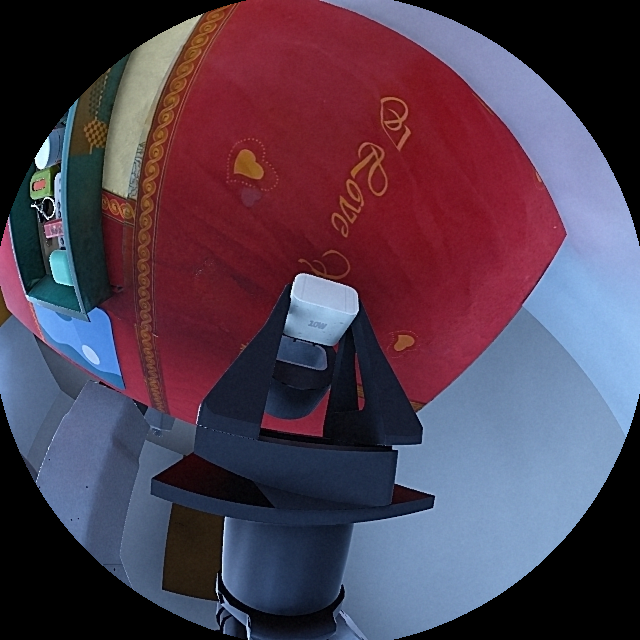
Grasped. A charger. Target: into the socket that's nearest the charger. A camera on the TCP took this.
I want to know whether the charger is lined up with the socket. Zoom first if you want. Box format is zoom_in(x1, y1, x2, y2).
zoom_in(220, 250, 370, 400)
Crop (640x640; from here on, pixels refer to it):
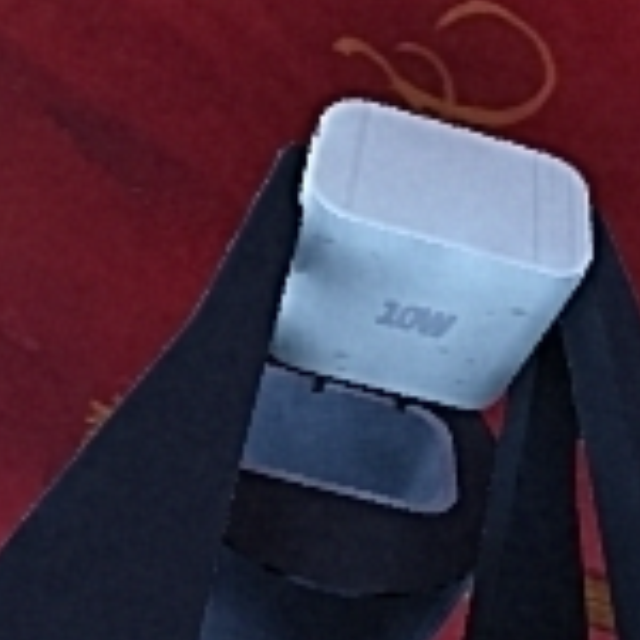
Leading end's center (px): [359, 388]
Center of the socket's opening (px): [336, 434]
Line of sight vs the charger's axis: 35°
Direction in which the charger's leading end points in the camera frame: [-0.30, 0.59, 0.75]
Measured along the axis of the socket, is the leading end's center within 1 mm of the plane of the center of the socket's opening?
No
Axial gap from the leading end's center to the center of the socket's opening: 1.06 cm
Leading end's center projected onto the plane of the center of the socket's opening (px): [337, 435]
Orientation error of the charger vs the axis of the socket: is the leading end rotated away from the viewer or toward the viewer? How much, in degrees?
17° away
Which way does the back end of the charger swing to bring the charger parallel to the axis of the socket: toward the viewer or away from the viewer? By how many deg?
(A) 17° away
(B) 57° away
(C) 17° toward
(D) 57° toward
A
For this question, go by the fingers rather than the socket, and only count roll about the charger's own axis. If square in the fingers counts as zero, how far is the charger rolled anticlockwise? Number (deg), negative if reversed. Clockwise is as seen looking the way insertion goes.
-1
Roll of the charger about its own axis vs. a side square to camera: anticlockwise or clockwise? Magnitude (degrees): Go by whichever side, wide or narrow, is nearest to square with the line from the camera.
14° anticlockwise
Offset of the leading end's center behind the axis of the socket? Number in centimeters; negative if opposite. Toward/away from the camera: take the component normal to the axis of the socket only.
-0.02
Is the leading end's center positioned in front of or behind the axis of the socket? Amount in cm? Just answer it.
0.02 cm in front
